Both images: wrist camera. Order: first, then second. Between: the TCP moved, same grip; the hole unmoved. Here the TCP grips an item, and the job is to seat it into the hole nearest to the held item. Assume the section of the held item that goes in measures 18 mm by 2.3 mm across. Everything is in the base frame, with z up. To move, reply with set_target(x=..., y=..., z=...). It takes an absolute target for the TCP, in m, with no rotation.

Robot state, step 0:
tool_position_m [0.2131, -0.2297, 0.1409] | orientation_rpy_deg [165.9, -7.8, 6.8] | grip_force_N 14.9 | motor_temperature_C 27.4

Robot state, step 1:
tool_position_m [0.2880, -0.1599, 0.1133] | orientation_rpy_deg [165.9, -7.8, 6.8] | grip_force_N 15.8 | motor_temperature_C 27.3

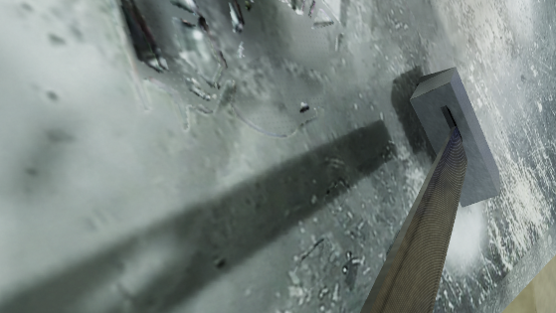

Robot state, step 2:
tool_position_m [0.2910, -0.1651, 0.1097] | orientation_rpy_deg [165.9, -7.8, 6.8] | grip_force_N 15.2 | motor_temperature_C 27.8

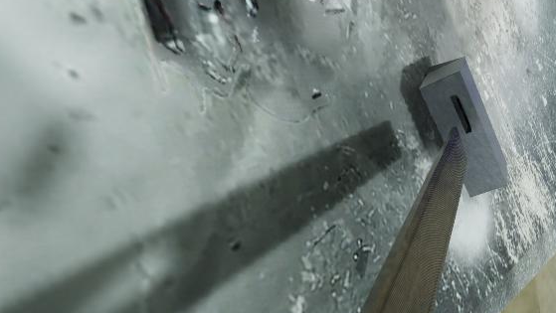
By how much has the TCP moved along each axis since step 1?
[0.0030, -0.0052, -0.0036]

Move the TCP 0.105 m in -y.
set_target(x=0.2910, y=-0.2701, z=0.1097)
